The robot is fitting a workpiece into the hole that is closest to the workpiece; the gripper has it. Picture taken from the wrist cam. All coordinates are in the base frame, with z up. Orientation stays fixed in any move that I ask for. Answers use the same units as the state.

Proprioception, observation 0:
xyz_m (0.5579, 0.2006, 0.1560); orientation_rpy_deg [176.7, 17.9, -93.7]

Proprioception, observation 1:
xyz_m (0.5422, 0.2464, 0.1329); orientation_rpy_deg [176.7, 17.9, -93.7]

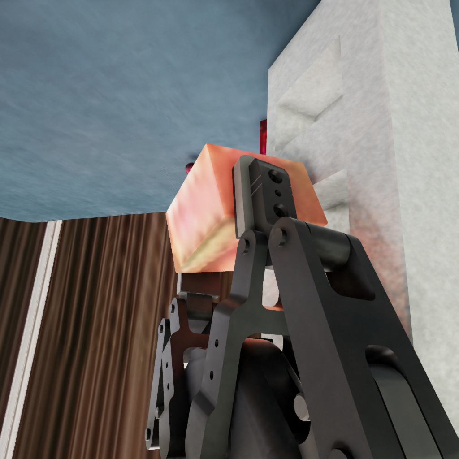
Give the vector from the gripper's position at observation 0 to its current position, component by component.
(-0.0157, 0.0458, -0.0231)
